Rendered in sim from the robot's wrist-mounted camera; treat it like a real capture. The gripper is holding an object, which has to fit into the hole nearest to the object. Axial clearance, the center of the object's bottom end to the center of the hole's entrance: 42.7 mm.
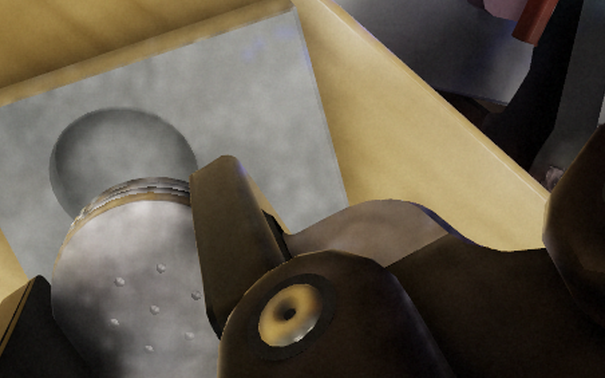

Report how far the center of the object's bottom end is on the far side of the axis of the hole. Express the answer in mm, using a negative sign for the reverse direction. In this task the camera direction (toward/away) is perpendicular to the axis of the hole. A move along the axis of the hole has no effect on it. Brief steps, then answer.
Leading end at (157, 271), hole at (123, 176)
Gap along the axis ≈ 42.7 mm
Pushed straight in, it lands at (167, 145)
Its miss has a component of 37.7 px towards the camera
Scale that way ≈ 3.75 px/mm
Offset = 37.7 / 3.75 = 10.1 mm
Answer: -10.1

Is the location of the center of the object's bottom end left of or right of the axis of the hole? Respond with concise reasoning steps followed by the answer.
Leading end at (157, 271), hole at (123, 176)
Gap along the axis ≈ 42.7 mm
Pushed straight in, it lands at (167, 145)
Its miss has a component of 39.0 px right
Scale that way ≈ 4.26 px/mm
Offset = 39.0 / 4.26 = 9.2 mm
Answer: right

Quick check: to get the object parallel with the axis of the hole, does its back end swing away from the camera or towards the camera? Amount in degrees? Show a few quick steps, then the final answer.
Leading end at (157, 271)
10 mm back along its center line: (155, 307)
If it were straight, that would be at (153, 321)
The difference has a component of 12.9 px towards the camera
At about 5.62 px/mm, that's 12.9 / 5.62 = 2.3 mm
Its back end leans asin(2.3 / 10) = 13° that way, so its leading end points away from the camera
Answer: away, 13°
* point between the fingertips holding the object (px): (150, 270)
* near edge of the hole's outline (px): (132, 107)
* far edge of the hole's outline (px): (114, 238)
